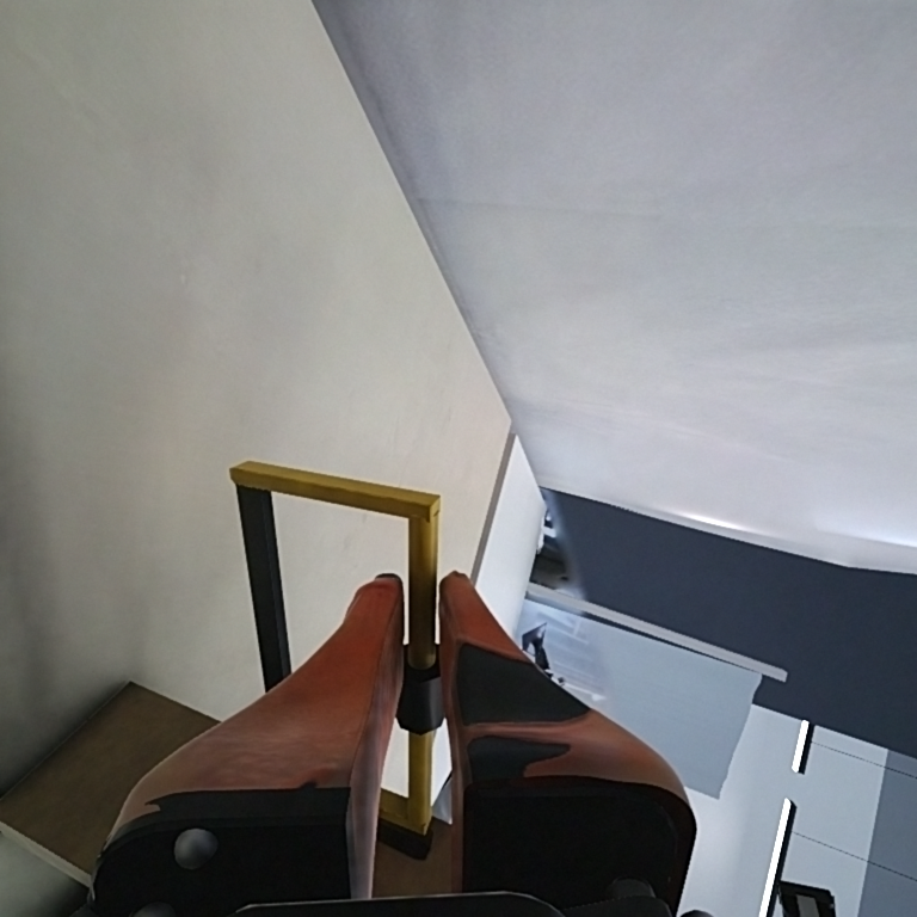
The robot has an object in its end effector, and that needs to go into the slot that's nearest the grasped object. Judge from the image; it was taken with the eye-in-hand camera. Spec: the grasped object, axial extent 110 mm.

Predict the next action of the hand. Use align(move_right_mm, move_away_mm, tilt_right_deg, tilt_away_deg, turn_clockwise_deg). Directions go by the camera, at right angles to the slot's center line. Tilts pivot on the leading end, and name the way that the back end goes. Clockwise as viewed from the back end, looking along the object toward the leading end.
align(-0.6, -2.1, 0, -8, 0)
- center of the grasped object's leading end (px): [348, 794]
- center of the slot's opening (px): [347, 808]
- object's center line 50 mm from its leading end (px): [341, 674]
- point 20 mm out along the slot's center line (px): [345, 774]
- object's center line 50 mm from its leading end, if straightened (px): [342, 696]
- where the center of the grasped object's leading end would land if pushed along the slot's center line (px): [349, 800]
